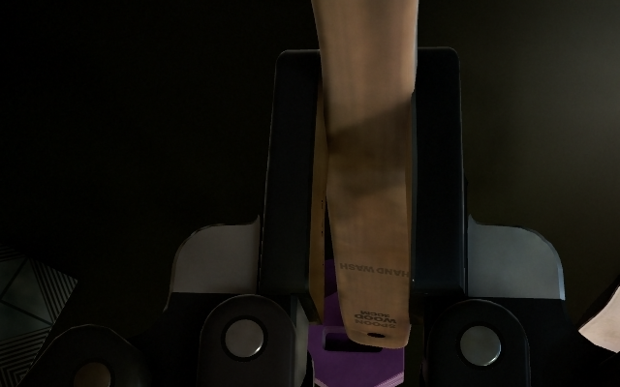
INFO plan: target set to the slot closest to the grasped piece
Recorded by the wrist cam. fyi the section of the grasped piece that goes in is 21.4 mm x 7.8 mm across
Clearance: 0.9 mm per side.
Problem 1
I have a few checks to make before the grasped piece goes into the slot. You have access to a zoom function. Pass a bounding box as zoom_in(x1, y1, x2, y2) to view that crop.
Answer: zoom_in(300, 197, 490, 387)
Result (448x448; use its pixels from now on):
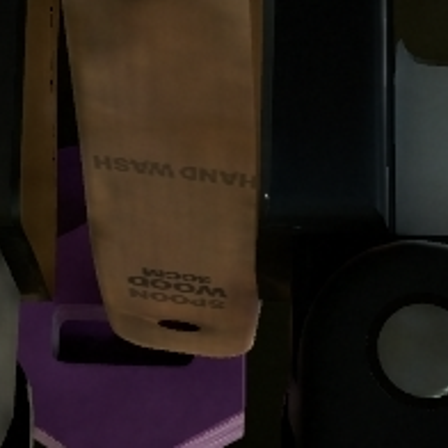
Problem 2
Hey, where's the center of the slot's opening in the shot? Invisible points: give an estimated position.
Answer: x=122, y=335
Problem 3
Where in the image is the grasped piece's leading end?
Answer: x=184, y=330
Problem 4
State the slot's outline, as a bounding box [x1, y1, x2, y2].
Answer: [50, 304, 194, 366]
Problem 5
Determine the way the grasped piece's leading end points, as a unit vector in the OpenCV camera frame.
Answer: [0.10, 0.39, 0.91]
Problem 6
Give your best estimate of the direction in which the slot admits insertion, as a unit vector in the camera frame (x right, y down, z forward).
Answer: [0.11, 0.39, 0.92]
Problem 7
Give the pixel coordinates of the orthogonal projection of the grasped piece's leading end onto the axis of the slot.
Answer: x=117, y=316
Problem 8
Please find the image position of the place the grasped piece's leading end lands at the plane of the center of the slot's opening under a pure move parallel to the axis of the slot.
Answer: x=186, y=348
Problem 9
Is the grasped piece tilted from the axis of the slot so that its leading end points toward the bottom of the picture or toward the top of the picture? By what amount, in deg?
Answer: 0°
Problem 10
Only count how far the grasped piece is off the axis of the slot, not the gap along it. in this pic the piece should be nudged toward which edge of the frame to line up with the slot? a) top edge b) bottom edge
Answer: a
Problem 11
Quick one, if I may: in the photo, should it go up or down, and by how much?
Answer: Up, 2 mm
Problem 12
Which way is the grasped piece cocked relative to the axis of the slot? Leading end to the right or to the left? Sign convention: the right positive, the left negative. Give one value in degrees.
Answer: -1
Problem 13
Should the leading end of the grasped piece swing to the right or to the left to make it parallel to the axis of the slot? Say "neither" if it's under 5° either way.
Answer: neither
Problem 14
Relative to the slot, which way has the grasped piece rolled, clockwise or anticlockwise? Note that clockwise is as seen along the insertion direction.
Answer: Clockwise
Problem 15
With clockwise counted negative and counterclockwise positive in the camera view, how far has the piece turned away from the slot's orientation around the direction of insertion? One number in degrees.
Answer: -6°
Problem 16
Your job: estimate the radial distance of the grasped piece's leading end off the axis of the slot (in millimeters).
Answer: 11
